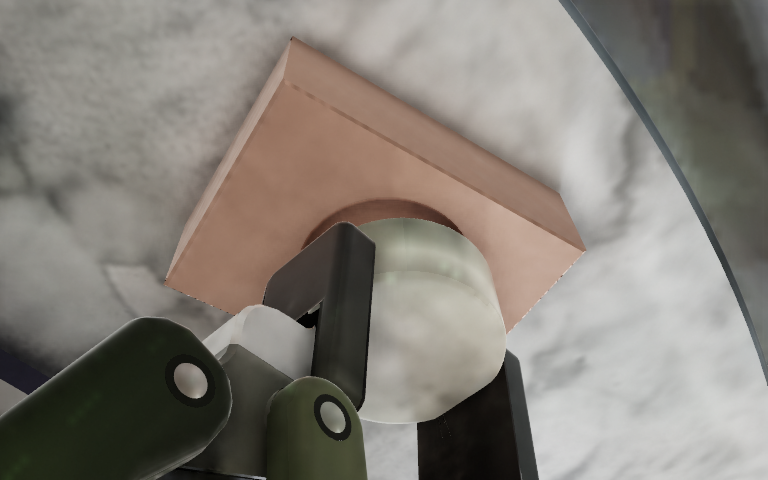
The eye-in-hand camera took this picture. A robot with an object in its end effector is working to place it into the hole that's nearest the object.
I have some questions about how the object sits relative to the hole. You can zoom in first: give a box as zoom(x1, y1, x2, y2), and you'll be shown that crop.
zoom(220, 160, 540, 480)
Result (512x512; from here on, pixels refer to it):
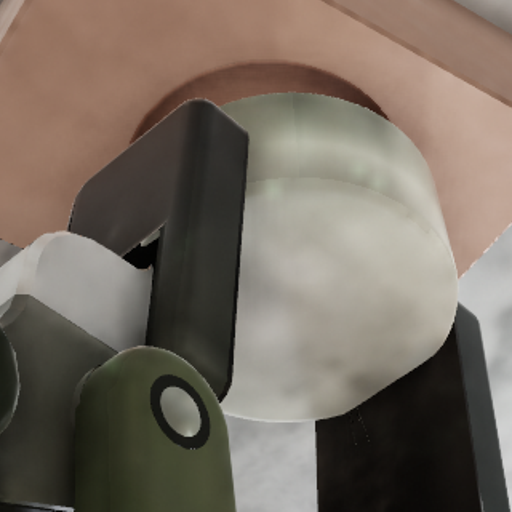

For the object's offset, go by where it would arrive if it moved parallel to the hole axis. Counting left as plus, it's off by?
-2 mm

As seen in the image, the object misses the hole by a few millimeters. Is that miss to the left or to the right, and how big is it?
To the right, 2 mm

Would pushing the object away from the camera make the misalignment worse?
No

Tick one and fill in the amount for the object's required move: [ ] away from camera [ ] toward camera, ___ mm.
Away from camera, 4 mm
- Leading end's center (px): (285, 218)
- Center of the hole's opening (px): (264, 181)
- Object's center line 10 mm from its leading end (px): (290, 274)
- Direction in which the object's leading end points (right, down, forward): [-0.04, -0.57, 0.82]
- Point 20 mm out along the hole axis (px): (270, 281)
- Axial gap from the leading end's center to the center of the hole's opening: 14 mm
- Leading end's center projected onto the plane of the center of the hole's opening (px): (280, 153)
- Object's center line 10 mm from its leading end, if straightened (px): (290, 273)
